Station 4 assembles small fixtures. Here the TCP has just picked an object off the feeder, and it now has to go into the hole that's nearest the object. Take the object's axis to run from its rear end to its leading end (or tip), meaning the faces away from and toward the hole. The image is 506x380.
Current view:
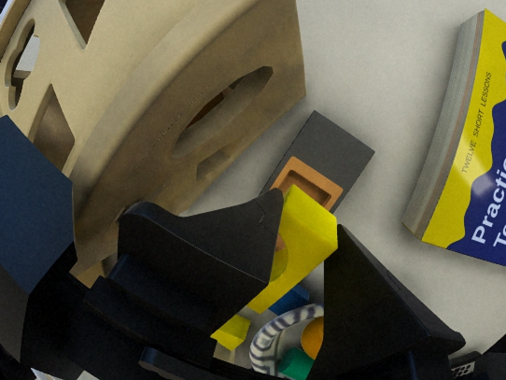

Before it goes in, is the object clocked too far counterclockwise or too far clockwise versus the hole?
clockwise
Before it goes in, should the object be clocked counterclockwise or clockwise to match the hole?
counterclockwise
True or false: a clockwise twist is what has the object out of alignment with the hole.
True
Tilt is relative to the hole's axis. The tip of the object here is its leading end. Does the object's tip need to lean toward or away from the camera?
It needs to lean away from the camera.
